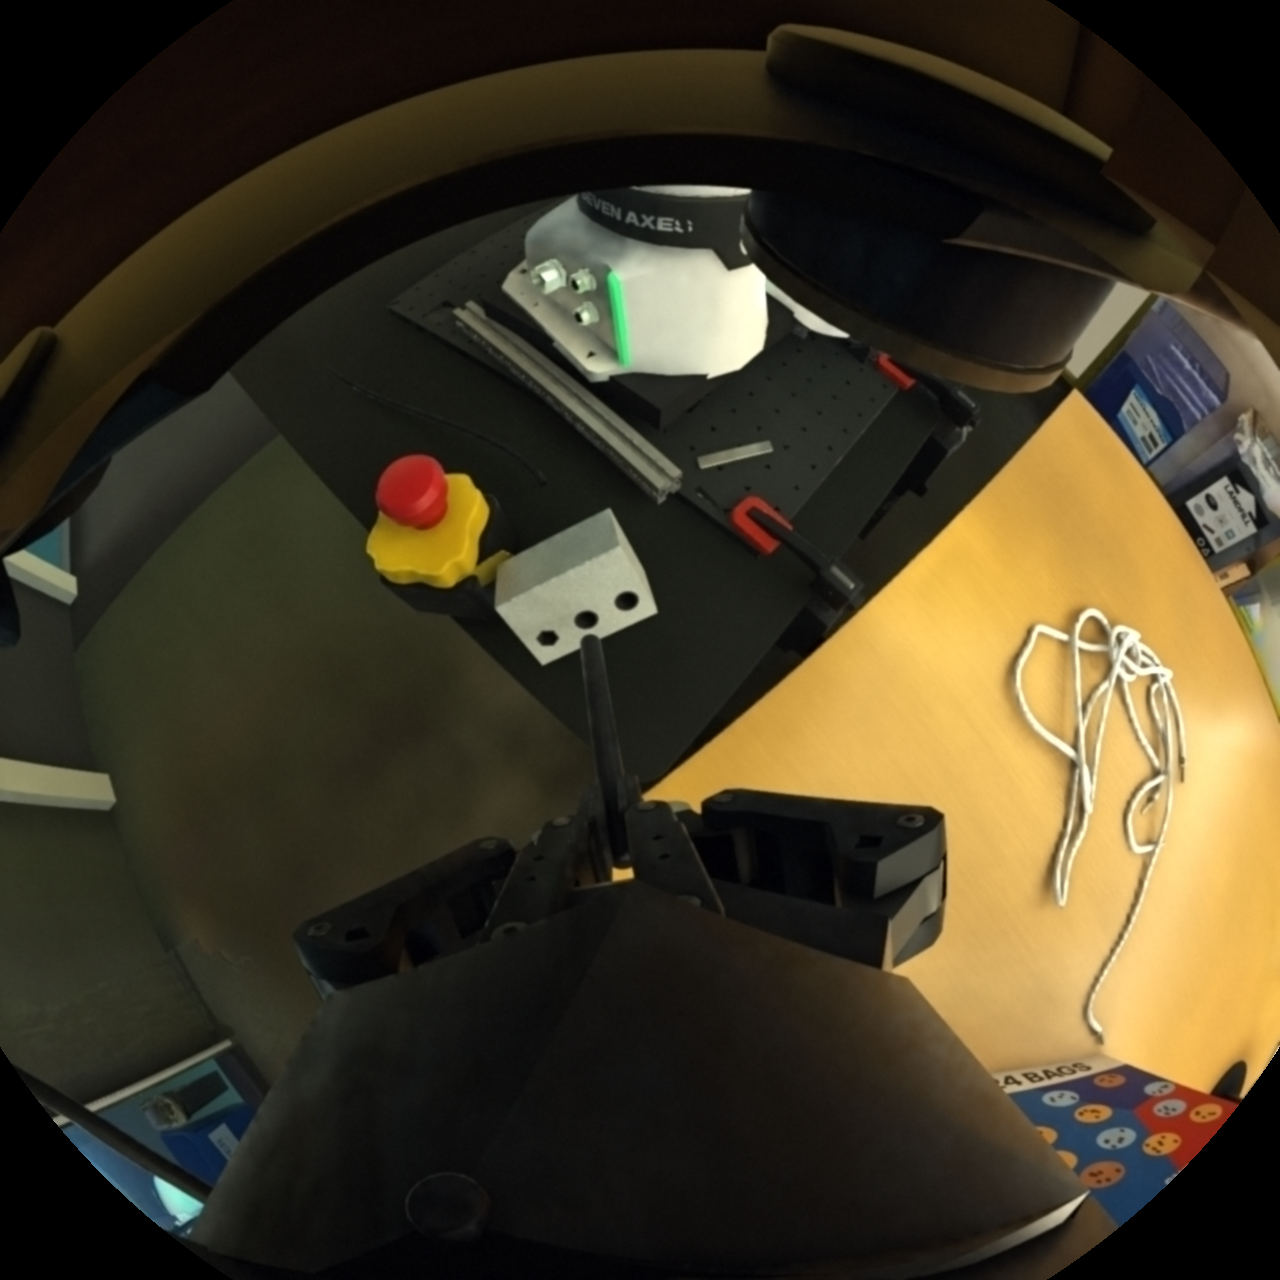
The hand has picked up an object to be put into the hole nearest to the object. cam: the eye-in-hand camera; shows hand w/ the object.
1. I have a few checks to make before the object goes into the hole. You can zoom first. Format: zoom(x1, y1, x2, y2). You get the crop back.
zoom(510, 560, 660, 710)
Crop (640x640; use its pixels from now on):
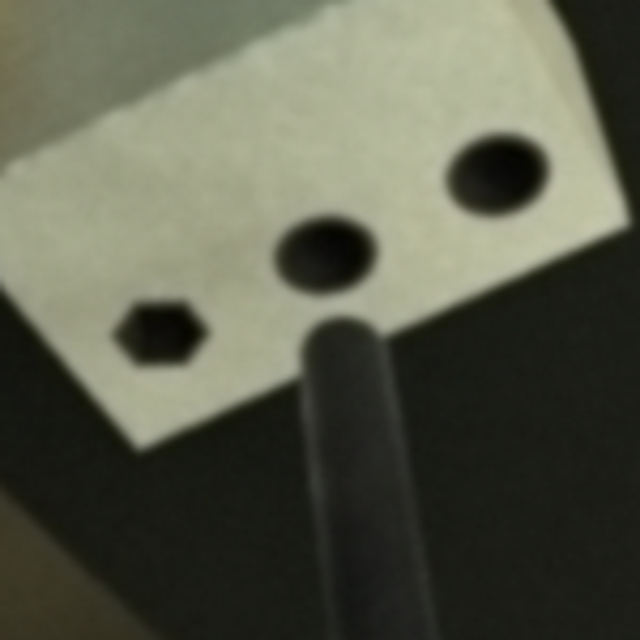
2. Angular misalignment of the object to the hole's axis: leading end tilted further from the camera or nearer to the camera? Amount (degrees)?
further, 6.9 degrees
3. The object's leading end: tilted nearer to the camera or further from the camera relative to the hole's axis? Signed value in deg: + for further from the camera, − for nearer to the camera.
6.9
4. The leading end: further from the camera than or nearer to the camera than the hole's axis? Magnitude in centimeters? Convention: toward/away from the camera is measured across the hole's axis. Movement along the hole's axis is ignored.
nearer, 0.38 cm
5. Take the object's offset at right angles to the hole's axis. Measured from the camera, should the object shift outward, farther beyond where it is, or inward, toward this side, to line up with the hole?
Outward
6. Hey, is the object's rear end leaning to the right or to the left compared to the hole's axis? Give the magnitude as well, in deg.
left, 0.6 degrees
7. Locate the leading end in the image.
[340, 341]
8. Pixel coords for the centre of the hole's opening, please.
[326, 256]
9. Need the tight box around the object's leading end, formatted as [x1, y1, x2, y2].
[300, 307, 380, 374]
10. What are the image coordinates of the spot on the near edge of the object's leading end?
[335, 308]
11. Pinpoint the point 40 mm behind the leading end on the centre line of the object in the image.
[373, 570]
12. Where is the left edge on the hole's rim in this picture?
[282, 263]
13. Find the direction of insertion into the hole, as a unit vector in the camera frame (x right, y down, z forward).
[-0.18, -0.66, 0.73]
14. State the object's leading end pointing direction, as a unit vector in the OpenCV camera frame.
[-0.16, -0.57, 0.81]
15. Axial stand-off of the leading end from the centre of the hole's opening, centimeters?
1.99 cm
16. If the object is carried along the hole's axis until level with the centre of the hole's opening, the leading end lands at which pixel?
[323, 232]
